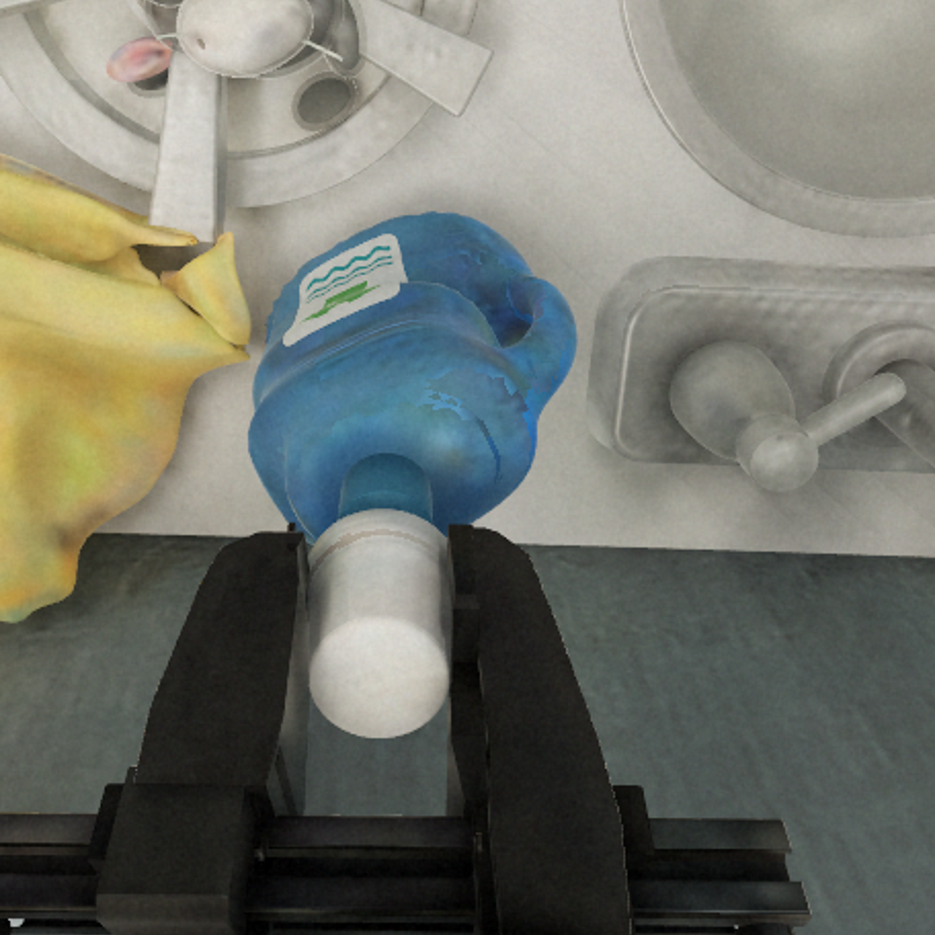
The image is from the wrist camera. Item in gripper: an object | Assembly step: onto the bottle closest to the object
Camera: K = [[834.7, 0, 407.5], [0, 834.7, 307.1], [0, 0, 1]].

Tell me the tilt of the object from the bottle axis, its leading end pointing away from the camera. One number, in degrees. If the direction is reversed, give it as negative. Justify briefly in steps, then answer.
If it were straight, the object would be seen about 37° from end-on
It's seen about 33° from end-on
Its back end leans 37 - 33 = 4° toward the camera, so its leading end points away from the camera
Answer: 4
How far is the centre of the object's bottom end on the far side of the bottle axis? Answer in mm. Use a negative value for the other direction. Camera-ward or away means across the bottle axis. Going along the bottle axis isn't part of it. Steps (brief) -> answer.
Leading end at (382, 578), bottle at (384, 534)
Gap along the axis ≈ 1.5 mm
Pushed straight on, it lands at (382, 572)
Its miss has a component of 38.2 px away from the camera
Scale that way ≈ 5.35 px/mm
Offset = 38.2 / 5.35 = 7.1 mm
Answer: 7.1
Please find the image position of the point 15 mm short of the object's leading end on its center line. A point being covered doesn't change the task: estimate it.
(380, 637)
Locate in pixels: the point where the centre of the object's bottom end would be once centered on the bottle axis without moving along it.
(384, 539)
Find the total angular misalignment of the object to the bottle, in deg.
4 degrees
